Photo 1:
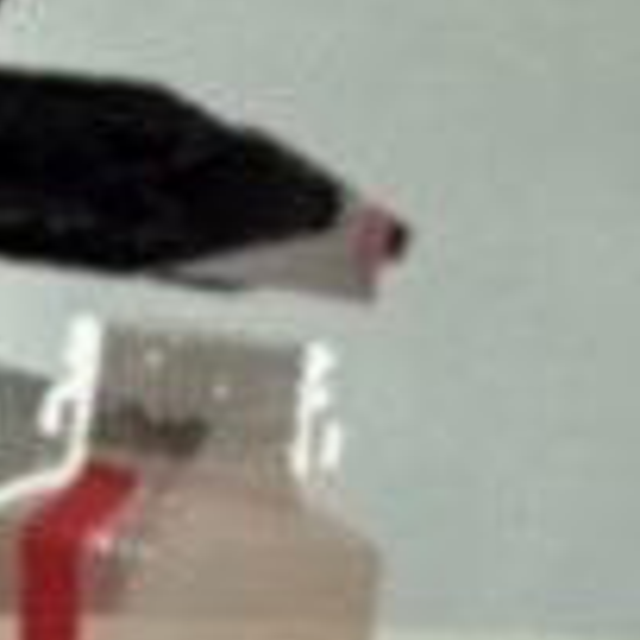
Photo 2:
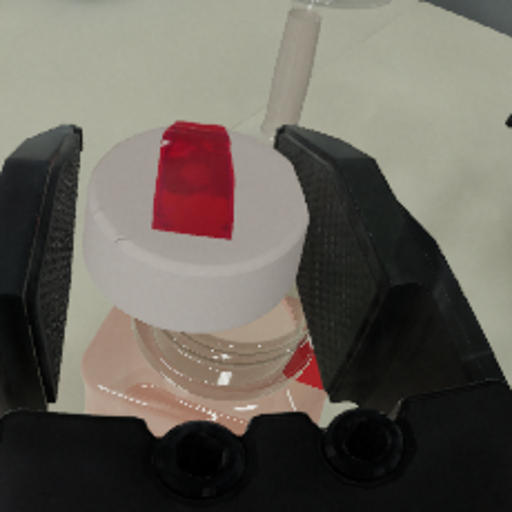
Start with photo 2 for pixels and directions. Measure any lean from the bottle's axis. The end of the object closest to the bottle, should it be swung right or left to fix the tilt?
It should be swung left.
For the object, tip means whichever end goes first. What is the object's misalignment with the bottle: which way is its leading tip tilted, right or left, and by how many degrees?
Right, 2 degrees
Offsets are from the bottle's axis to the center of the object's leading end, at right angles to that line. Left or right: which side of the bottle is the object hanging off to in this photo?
left
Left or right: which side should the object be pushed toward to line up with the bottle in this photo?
right
